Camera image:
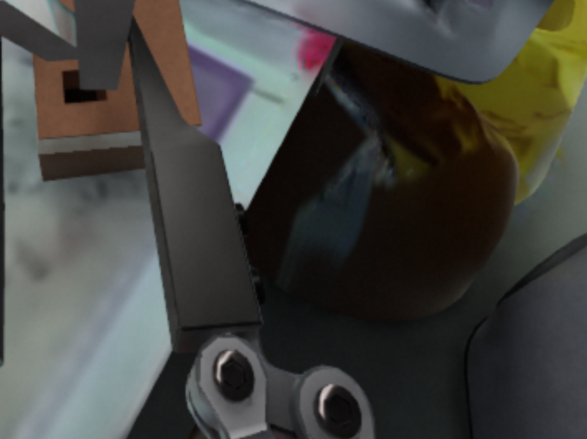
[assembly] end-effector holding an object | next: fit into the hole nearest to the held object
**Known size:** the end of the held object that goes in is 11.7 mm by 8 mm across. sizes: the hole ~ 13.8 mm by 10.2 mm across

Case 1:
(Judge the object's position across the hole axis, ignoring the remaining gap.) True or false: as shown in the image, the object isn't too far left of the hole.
True

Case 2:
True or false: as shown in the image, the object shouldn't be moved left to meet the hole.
False

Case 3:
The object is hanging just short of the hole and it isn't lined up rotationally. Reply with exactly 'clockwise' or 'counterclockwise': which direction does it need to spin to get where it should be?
counterclockwise

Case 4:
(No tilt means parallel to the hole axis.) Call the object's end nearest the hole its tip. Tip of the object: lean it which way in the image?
Left

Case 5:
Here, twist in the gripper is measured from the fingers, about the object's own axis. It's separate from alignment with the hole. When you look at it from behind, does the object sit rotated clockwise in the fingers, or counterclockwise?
clockwise
